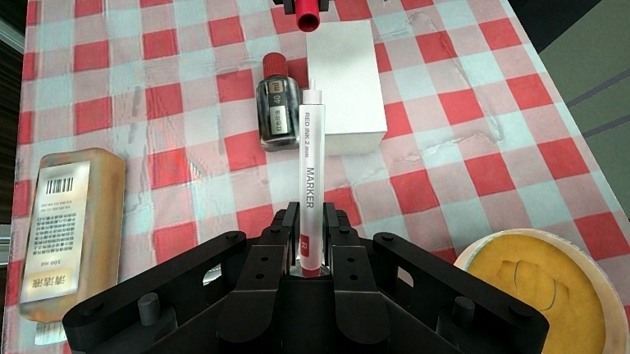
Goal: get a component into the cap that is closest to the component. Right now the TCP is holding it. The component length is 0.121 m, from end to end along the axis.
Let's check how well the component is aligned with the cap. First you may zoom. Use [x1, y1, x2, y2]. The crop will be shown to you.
[210, 0, 400, 190]
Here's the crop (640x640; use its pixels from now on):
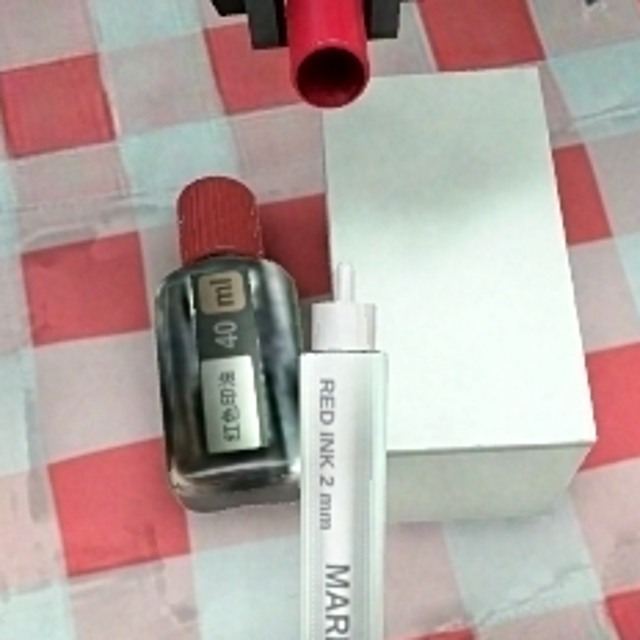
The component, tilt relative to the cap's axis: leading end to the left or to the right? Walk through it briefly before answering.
Leading end at (344, 261)
50 mm back along its center line: (342, 563)
If it were straight, that would be at (372, 553)
The difference has a component of 33.5 px to the left
At about 6.19 px/mm, that's 33.5 / 6.19 = 5.4 mm
Its tail end leans asin(5.4 / 50) = 6° that way, so its leading end points to the right
Final answer: Right
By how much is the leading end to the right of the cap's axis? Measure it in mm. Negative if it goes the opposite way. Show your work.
Leading end at (344, 261), cap at (330, 78)
Gap along the axis ≈ 36.8 mm
Pushed straight in, it lands at (328, 78)
Its miss has a component of 2.9 px to the left
Scale that way ≈ 5.77 px/mm
Offset = 2.9 / 5.77 = 0.5 mm
Final answer: -0.5
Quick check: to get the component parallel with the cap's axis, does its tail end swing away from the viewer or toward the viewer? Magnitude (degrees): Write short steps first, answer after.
If it were straight, the component would be seen about 53° from end-on
It's seen about 82° from end-on
Its tail end leans 82 - 53 = 29° away from the viewer, so its leading end points toward the viewer
Final answer: 29 degrees toward
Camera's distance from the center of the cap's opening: 17.1 cm
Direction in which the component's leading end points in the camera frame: [0.01, -0.97, -0.23]
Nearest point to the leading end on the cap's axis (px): (348, 261)
